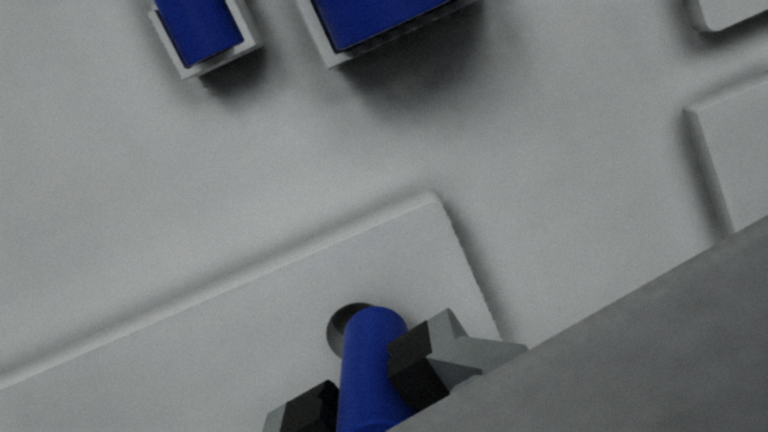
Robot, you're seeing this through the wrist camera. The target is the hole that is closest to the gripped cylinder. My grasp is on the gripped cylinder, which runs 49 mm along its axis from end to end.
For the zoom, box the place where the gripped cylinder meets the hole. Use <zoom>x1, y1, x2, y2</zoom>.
<zoom>240, 200, 470, 430</zoom>
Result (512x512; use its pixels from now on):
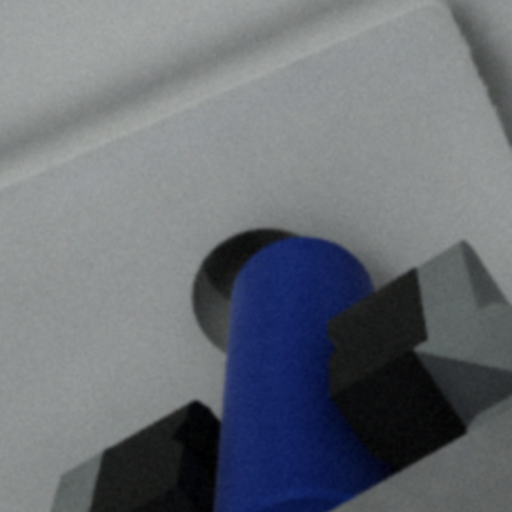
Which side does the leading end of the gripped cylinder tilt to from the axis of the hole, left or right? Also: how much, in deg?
0°
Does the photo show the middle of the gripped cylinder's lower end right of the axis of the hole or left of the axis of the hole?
Right
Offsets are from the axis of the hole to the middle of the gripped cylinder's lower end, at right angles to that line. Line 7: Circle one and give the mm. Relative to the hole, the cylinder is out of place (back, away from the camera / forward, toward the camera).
Forward, toward the camera, 2.7 mm
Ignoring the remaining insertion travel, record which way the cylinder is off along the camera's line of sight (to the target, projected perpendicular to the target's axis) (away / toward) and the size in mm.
Toward, 2.7 mm
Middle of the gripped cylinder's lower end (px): [303, 302]
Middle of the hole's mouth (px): [267, 298]
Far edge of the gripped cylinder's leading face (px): [301, 367]
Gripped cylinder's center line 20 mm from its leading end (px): [305, 393]
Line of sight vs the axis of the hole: 26°
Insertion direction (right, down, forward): [-0.01, -0.27, 0.96]
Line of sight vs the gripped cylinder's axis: 26°
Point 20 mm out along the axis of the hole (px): [263, 385]
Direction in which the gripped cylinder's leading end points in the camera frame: [-0.02, -0.27, 0.96]
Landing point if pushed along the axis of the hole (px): [303, 277]
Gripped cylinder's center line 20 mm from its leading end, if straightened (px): [304, 392]
